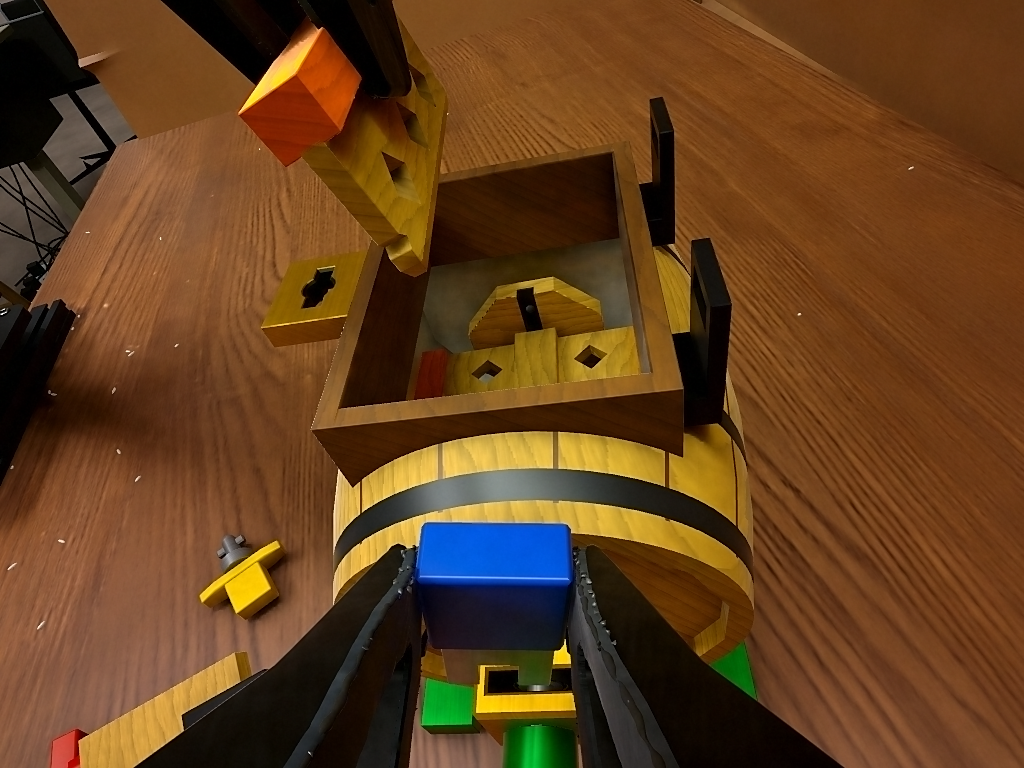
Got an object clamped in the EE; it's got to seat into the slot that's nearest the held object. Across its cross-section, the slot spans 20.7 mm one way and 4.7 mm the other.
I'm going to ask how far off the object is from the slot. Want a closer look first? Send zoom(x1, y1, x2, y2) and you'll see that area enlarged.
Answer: zoom(290, 428, 630, 768)
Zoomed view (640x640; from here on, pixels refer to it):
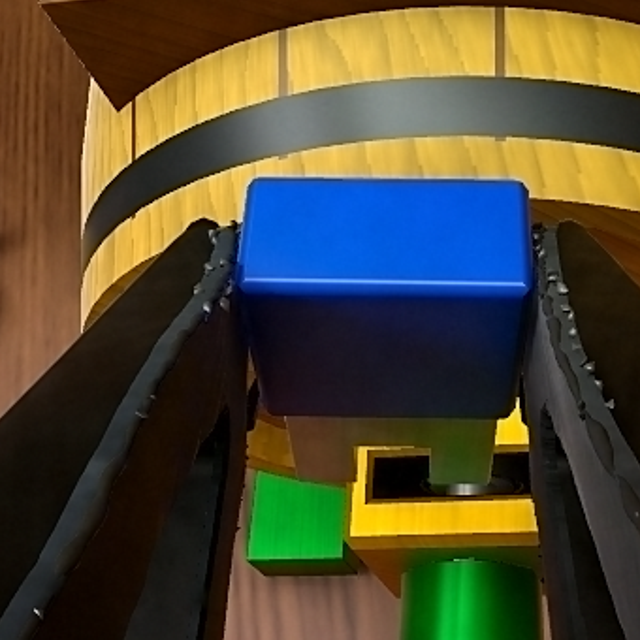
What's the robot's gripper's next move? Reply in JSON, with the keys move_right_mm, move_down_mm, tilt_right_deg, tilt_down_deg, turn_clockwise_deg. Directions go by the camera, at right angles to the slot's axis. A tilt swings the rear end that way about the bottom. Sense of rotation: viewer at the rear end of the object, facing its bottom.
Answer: {"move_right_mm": 2.3, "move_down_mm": -6.8, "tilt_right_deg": -12, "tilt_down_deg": 2, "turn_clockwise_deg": 1}
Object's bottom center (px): (394, 473)
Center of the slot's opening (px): (453, 473)
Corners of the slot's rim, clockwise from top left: (371, 453), (537, 447), (539, 494), (368, 499)
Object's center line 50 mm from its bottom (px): (386, 234)
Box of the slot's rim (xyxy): [368, 447, 539, 499]
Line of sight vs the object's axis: 19°
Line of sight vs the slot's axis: 19°
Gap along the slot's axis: 23.5 mm
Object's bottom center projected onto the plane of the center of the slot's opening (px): (435, 534)
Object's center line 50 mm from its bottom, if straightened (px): (251, 264)
